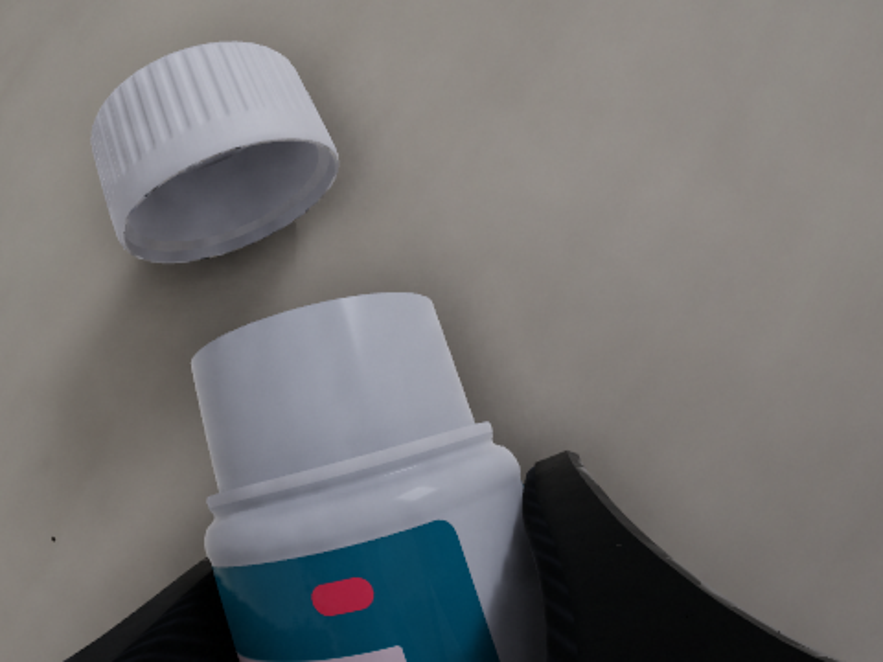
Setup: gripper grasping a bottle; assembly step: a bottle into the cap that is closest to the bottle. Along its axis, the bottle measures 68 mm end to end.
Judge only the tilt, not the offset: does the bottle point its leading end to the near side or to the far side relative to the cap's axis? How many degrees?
5° to the far side

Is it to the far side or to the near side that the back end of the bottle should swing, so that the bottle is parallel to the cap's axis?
far side
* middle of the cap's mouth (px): [232, 208]

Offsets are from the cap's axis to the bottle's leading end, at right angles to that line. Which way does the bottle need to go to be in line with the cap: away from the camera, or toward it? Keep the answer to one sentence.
It needs to go away from the camera.

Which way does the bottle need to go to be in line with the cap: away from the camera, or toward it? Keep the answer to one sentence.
It needs to go away from the camera.
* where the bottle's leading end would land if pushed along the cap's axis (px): [240, 176]
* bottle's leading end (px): [314, 342]

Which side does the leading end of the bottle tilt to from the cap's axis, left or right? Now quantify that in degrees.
9° right

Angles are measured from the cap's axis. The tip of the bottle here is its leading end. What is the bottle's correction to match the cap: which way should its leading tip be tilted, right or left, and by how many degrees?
Left, 9 degrees
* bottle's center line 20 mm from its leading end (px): [359, 499]
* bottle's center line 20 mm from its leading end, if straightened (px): [385, 489]

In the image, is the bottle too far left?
No

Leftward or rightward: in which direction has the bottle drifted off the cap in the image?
Rightward
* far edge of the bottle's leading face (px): [321, 367]
